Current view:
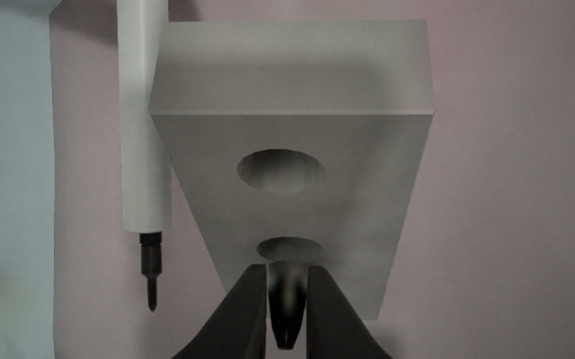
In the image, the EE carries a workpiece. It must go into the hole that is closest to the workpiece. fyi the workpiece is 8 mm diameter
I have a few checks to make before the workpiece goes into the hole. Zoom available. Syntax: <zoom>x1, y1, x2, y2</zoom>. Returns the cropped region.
<zoom>180, 179, 360, 359</zoom>
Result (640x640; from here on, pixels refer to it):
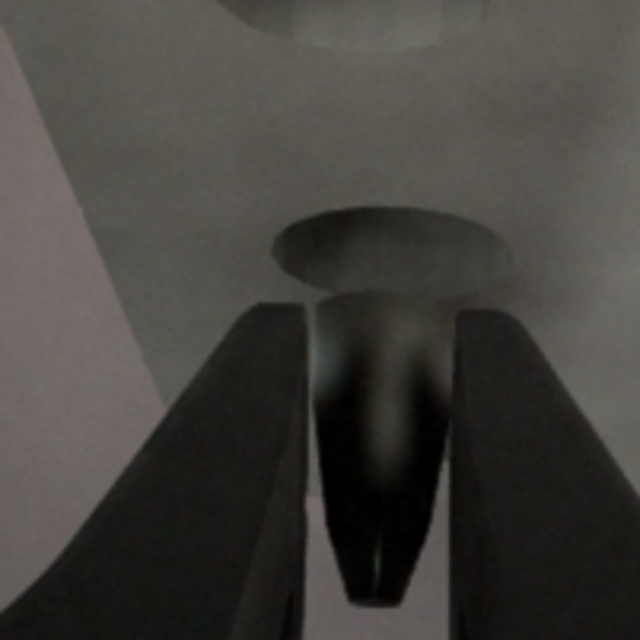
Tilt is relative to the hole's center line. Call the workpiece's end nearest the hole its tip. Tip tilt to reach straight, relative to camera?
5° away from the camera.
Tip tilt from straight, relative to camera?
5° toward the camera.
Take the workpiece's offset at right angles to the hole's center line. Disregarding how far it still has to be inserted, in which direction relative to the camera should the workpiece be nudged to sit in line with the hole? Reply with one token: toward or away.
toward
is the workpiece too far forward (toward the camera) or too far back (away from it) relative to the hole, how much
too far back, 5.2 mm
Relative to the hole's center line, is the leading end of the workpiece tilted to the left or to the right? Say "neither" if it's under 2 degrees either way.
neither
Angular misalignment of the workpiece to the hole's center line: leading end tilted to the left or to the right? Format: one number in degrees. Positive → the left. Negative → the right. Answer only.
0
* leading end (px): [386, 306]
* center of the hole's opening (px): [391, 255]
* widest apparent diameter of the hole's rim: 243 px
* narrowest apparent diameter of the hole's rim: 93 px
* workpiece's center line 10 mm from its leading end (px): [379, 488]
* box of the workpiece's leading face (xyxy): [313, 285, 458, 326]
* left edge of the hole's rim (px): [269, 251]
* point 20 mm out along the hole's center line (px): [378, 637]
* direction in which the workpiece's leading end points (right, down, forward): [0.04, -0.91, 0.41]
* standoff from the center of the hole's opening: 0.9 mm
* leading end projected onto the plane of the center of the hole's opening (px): [386, 291]
